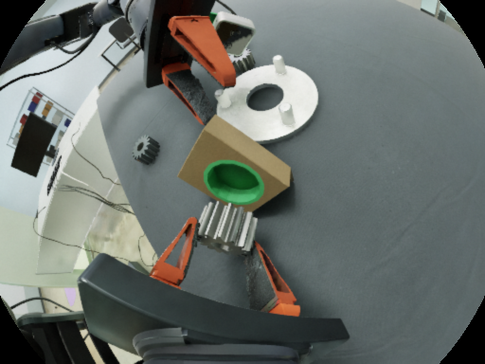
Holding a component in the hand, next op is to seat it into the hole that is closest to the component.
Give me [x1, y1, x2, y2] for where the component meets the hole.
[180, 140, 310, 270]
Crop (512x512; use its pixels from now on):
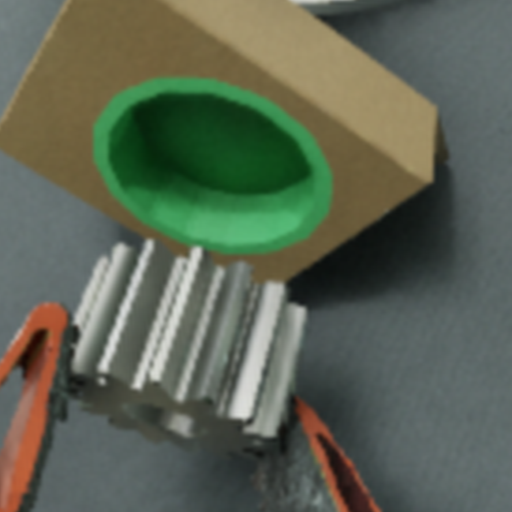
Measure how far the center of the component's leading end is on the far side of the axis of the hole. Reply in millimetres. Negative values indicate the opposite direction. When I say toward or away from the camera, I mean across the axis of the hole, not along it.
9
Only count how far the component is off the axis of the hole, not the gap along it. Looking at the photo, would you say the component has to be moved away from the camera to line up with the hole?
No
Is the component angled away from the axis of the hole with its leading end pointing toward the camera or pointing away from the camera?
toward
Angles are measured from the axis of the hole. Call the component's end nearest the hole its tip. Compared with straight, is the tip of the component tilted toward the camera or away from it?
The tip is tilted 8° toward the camera.
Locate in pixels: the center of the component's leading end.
(202, 299)
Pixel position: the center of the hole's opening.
(208, 175)
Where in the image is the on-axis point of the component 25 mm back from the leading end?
(163, 419)
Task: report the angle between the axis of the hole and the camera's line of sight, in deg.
49 degrees
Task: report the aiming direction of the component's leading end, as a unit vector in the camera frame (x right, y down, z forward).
[0.25, -0.78, 0.58]
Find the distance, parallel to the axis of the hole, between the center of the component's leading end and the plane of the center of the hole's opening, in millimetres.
23 mm
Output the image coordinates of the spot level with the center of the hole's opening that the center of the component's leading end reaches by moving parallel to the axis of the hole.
(231, 211)
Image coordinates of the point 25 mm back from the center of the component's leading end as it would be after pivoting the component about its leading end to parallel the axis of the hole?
(165, 413)
